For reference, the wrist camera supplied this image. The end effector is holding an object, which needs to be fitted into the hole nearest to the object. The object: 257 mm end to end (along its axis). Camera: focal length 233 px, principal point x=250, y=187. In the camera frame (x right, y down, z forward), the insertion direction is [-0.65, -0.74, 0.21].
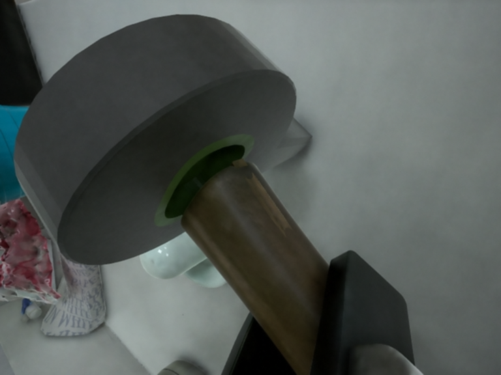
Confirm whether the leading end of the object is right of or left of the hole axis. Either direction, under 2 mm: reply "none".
none
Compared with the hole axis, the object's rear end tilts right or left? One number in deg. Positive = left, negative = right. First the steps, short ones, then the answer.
Leading end at x=214, y=191
30 mm back along its center line: x=270, y=260
If it were straight, that would be at x=271, y=259
The difference has a component of 1.7 px left
At about 3.11 px/mm, that's 1.7 / 3.11 = 0.5 mm
Its rear end leans asin(0.5 / 30) = 1° that way, so its leading end points right
Final answer: 1
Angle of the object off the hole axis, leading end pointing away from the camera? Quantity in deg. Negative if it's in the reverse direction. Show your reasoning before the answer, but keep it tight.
If it were straight, the object would be seen about 73° from end-on
It's seen about 73° from end-on
Its rear end leans 73 - 73 = 0°
Final answer: 0
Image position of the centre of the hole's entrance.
x=205, y=183
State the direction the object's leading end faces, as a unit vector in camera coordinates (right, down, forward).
[-0.63, -0.75, 0.21]
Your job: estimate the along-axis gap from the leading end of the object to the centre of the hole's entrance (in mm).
3.2 mm
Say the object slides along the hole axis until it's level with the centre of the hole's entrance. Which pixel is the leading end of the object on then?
x=209, y=184
